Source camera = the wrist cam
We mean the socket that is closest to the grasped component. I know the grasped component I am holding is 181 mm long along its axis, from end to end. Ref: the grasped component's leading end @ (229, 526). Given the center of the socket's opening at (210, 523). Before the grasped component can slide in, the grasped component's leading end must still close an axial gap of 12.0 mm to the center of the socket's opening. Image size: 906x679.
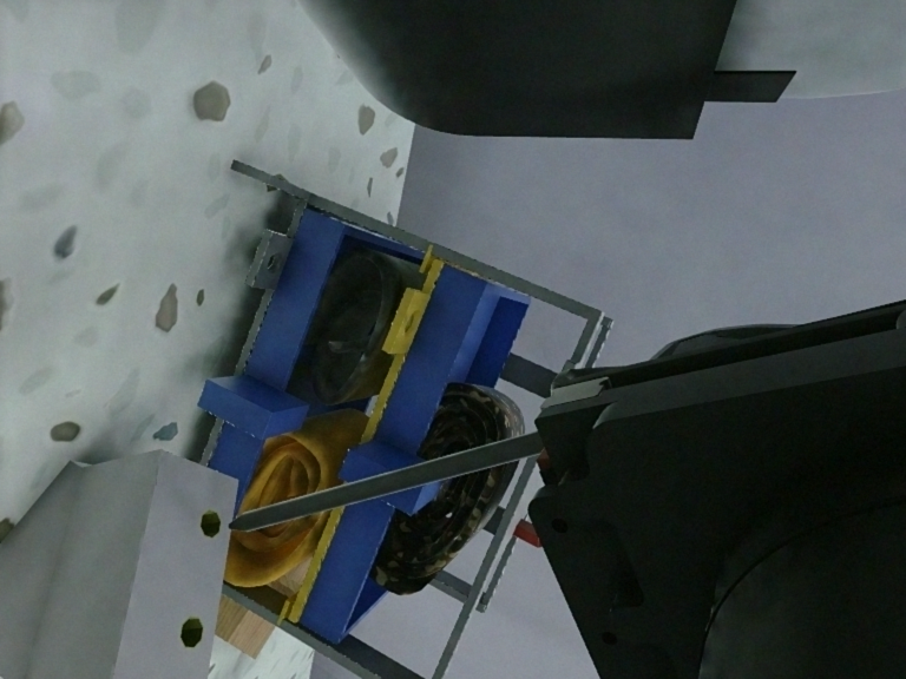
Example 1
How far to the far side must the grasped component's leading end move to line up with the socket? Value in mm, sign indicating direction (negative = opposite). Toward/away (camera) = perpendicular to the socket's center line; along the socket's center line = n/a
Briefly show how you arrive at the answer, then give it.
Leading end at (229, 526), socket at (210, 523)
Gap along the axis ≈ 12.0 mm
Pushed straight in, it lands at (204, 530)
Its miss has a component of 7.1 px to the near side
Scale that way ≈ 2.18 px/mm
Offset = 7.1 / 2.18 = 3.3 mm
So: 3.3
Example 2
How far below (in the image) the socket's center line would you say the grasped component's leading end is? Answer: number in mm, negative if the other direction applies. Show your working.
Leading end at (229, 526), socket at (210, 523)
Gap along the axis ≈ 12.0 mm
Pushed straight in, it lands at (204, 530)
Its miss has a component of 5.6 px toward the bottom of the picture
Scale that way ≈ 2.9 px/mm
Offset = 5.6 / 2.9 = 1.9 mm
So: 1.9
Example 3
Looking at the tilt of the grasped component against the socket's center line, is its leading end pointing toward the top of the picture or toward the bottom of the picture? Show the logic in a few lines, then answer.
Leading end at (229, 526)
50 mm back along its center line: (347, 494)
If it were straight, that would be at (350, 506)
The difference has a component of 12.7 px toward the top of the picture
At about 3.25 px/mm, that's 12.7 / 3.25 = 3.9 mm
Its tail end leans asin(3.9 / 50) = 4° that way, so its leading end points toward the bottom of the picture
So: Down
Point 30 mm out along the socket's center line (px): (276, 512)
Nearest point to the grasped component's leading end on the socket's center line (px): (236, 519)
